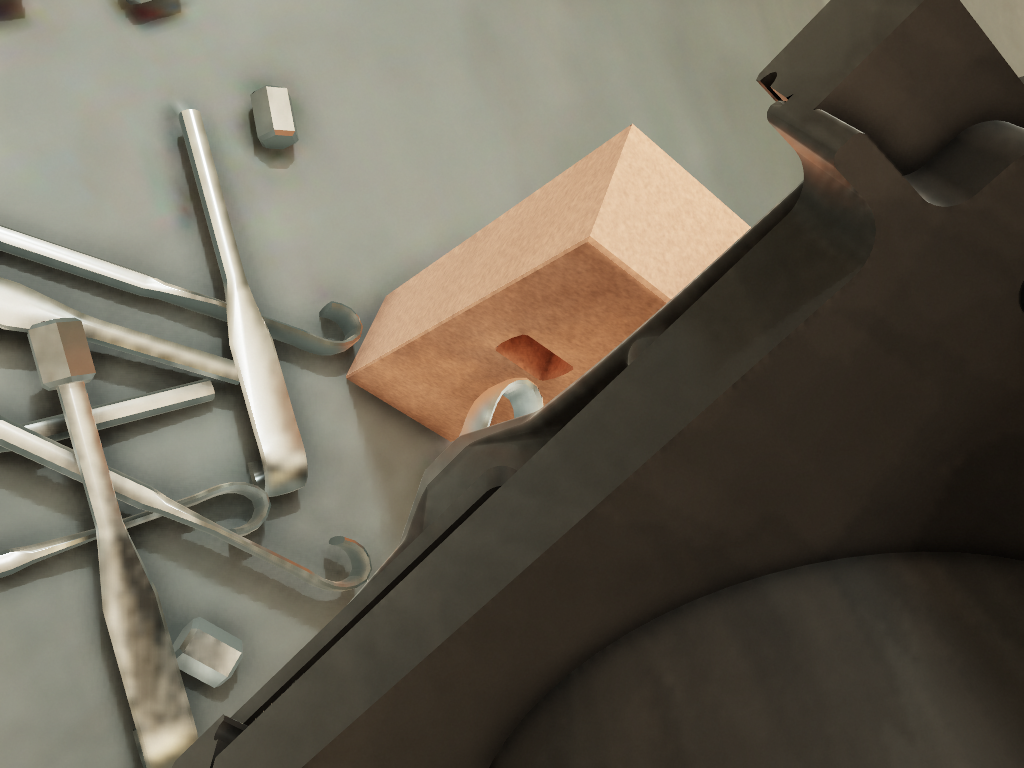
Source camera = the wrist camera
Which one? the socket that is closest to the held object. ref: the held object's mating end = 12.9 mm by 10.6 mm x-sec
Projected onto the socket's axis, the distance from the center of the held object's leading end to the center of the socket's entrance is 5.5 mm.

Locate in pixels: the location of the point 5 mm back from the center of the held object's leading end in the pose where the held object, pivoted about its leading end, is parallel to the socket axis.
[512, 405]

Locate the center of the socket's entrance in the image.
[533, 358]

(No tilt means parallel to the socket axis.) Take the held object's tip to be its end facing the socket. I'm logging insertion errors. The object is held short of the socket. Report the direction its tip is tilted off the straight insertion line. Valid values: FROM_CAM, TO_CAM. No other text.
FROM_CAM

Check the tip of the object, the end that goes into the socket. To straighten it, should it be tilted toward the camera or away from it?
Toward the camera

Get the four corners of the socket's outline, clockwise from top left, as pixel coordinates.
[491, 347], [523, 332], [577, 369], [543, 382]

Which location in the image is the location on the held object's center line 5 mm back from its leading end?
[511, 404]

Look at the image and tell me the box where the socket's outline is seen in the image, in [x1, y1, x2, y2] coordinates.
[491, 332, 577, 382]

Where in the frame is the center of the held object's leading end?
[520, 385]

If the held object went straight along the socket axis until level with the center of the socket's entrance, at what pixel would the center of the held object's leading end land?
[528, 364]

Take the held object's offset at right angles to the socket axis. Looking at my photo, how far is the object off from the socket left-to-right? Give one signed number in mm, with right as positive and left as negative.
-0.6 mm

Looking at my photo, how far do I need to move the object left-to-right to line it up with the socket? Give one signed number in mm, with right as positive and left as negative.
+0.6 mm

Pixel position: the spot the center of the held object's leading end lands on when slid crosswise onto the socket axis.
[525, 379]

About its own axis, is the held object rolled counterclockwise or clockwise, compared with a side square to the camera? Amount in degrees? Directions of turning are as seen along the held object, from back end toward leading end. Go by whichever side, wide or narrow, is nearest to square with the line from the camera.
23.6 degrees clockwise

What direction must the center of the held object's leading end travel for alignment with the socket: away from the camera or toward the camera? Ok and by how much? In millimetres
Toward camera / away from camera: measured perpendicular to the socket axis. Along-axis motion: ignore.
3.5 mm toward

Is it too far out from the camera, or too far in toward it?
Too far out from the camera, 3.5 mm.

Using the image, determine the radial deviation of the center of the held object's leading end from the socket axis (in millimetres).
3.5
